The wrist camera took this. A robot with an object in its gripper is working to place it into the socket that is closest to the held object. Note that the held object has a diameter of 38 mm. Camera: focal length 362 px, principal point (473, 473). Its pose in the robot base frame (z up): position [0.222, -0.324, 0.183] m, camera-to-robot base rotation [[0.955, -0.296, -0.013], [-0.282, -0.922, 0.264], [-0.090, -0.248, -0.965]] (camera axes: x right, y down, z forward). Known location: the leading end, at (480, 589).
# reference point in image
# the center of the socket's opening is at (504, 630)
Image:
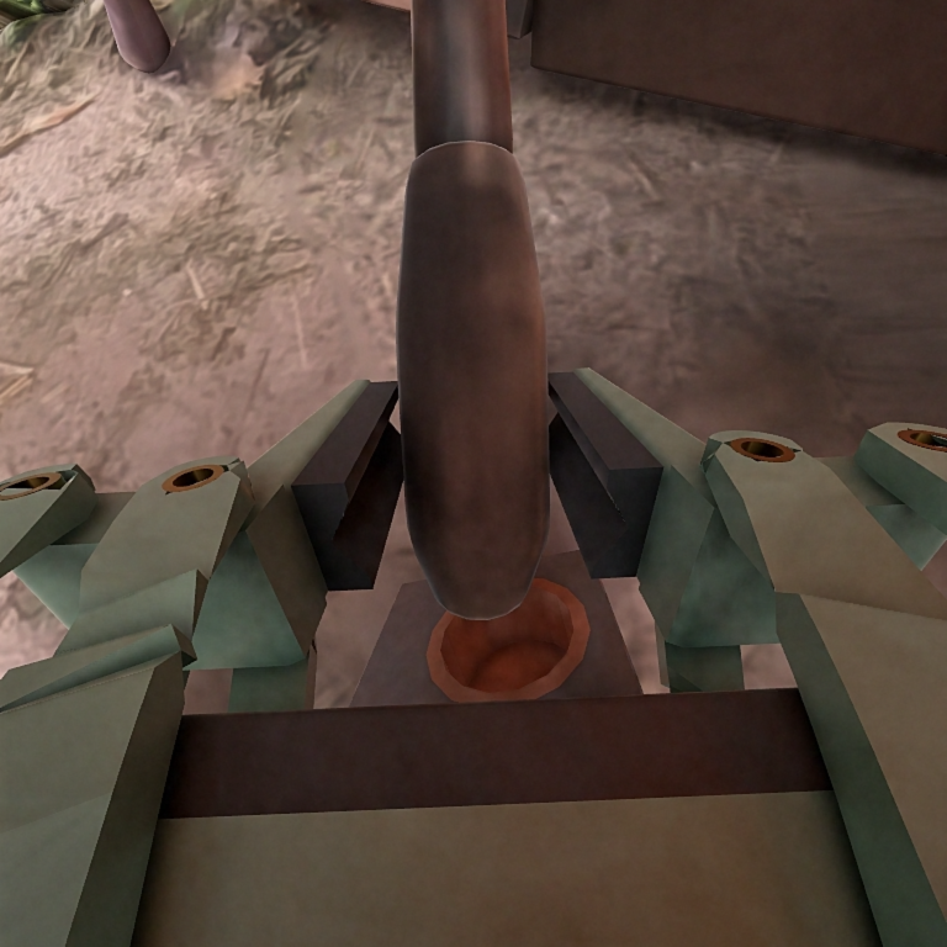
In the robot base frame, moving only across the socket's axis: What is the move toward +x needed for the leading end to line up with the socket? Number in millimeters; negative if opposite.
3

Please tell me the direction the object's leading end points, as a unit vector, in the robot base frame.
[-0.24, -0.78, -0.58]

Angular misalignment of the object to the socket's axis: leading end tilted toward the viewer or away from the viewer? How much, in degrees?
Away, 4°

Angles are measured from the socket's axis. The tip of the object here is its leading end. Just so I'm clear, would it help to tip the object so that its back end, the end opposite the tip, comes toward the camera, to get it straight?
No

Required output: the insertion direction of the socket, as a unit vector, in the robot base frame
[0.00, -0.83, -0.56]

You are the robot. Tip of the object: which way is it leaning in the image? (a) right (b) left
b

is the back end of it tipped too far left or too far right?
right
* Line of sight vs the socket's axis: 48°
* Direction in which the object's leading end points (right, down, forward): [0.04, 0.93, 0.36]
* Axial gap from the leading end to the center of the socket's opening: 16 mm
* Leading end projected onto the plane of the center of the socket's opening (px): (495, 631)
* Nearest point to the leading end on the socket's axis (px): (490, 588)
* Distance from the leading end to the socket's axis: 3 mm
